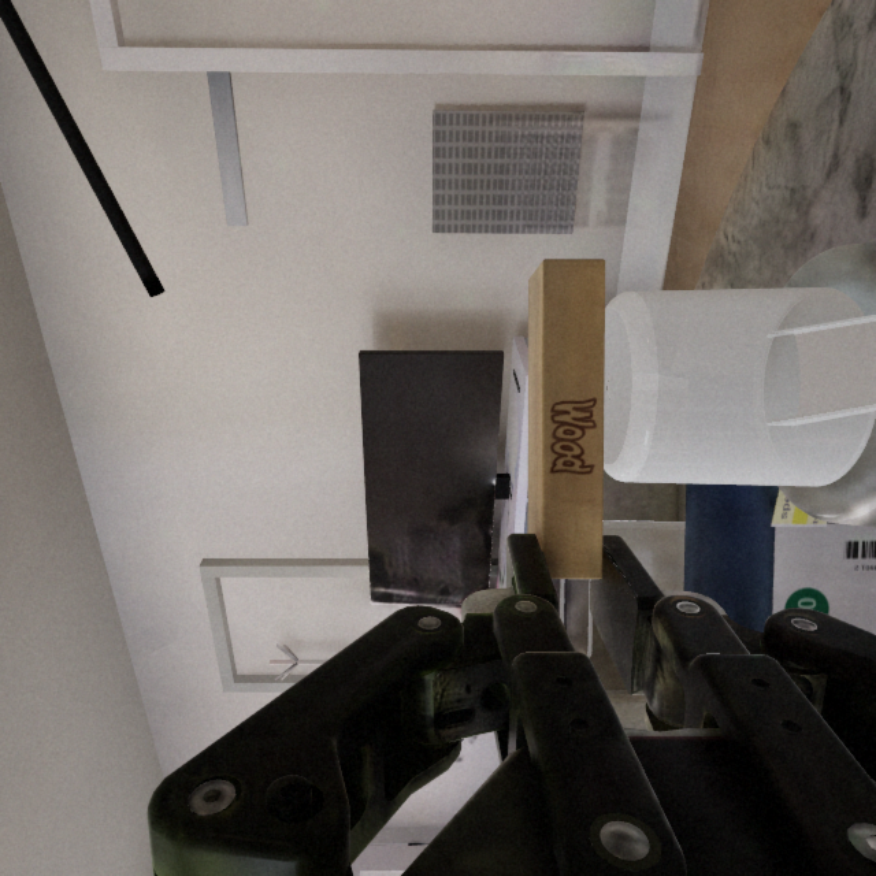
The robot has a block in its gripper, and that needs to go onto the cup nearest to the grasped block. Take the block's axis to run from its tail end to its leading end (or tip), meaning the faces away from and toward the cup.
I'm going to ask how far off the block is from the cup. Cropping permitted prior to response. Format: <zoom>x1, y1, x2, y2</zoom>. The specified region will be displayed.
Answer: <zoom>386, 150, 876, 640</zoom>
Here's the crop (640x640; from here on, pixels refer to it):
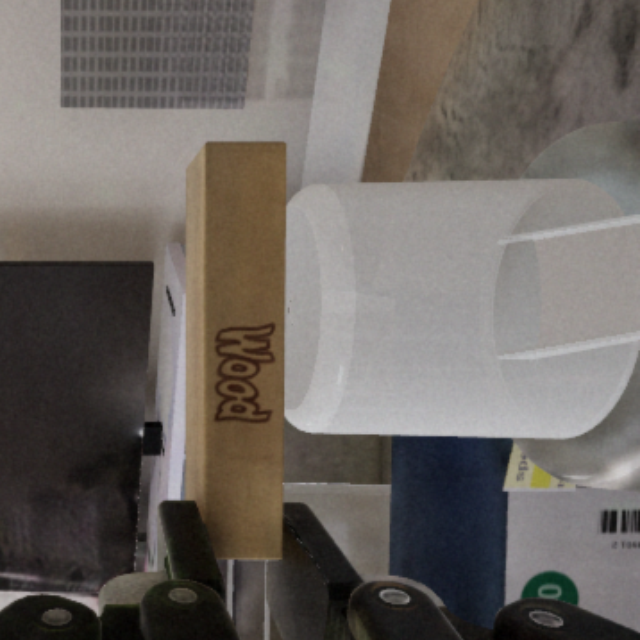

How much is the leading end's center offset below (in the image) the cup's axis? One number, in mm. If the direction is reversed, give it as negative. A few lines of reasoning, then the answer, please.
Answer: Leading end at (269, 351), cup at (289, 309)
Gap along the axis ≈ 1.4 mm
Pushed straight on, it lands at (276, 351)
Its miss has a component of 42.4 px toward the bottom of the picture
Scale that way ≈ 5.39 px/mm
Offset = 42.4 / 5.39 = 7.9 mm
=> +7.9

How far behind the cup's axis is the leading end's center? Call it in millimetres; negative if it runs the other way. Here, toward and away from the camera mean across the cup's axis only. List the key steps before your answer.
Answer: Leading end at (269, 351), cup at (289, 309)
Gap along the axis ≈ 1.4 mm
Pushed straight on, it lands at (276, 351)
Its miss has a component of 13.1 px away from the viewer
Scale that way ≈ 1.43 px/mm
Offset = 13.1 / 1.43 = 9.2 mm
=> +9.2

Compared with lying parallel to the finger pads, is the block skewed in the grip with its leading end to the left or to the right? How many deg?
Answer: 89° right

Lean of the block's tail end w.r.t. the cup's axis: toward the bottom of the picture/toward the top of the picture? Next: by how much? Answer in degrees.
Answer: 0°
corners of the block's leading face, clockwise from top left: (256, 167), (287, 140), (283, 560), (253, 528)
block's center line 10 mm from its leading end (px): (216, 352)
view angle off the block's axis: 77°
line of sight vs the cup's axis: 75°
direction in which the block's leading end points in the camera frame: [1.00, -0.01, 0.00]
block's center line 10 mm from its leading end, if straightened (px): (216, 351)
